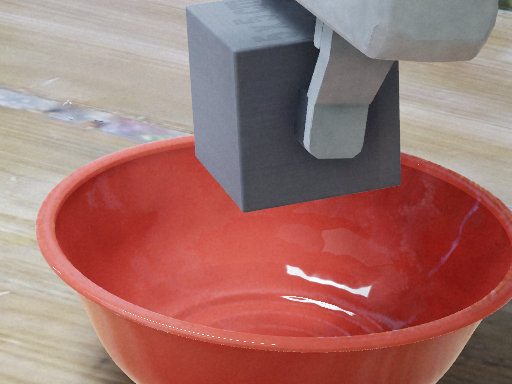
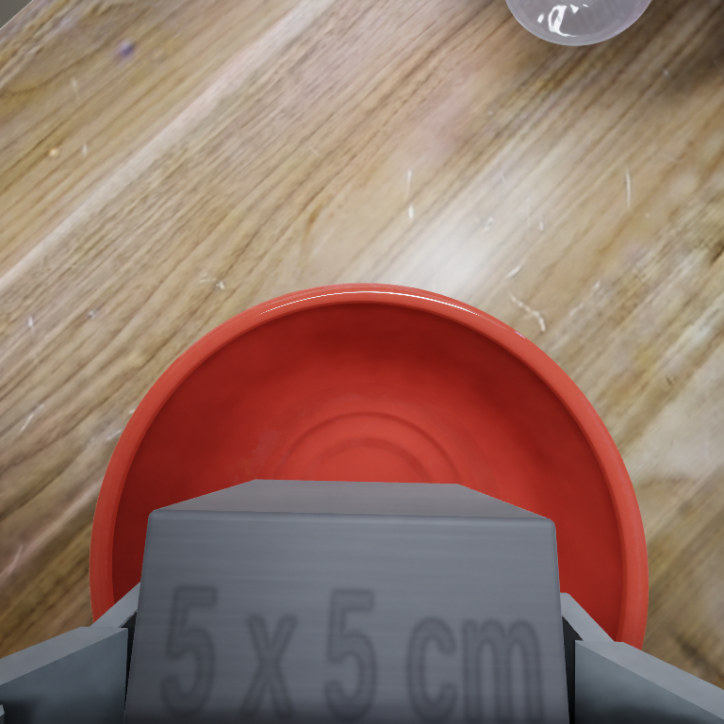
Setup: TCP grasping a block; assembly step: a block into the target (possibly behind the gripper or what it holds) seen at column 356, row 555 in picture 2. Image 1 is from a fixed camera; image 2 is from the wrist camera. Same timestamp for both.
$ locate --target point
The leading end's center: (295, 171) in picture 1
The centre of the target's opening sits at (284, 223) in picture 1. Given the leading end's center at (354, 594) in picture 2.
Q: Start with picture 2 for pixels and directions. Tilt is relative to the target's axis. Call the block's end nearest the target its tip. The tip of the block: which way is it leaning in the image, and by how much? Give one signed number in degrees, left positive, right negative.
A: 2°
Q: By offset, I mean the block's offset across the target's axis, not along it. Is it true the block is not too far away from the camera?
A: No
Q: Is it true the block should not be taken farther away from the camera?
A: Yes
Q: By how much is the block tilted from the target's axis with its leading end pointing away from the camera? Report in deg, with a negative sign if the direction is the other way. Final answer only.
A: 6
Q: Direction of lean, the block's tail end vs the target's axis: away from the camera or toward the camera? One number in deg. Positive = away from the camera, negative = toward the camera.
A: -6
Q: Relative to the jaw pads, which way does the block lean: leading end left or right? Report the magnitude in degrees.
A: 0°
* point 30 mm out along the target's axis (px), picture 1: (290, 140)
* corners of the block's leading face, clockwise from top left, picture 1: (194, 157), (342, 132), (402, 186), (243, 214)
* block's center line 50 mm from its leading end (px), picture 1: (289, 25)
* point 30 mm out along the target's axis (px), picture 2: (346, 603)
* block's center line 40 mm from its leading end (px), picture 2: (349, 689)
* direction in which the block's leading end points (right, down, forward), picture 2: [0.00, 0.20, 0.98]
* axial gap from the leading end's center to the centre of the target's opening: 18.4 mm
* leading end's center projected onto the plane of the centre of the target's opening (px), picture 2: (359, 566)
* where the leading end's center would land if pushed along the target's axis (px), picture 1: (292, 221)
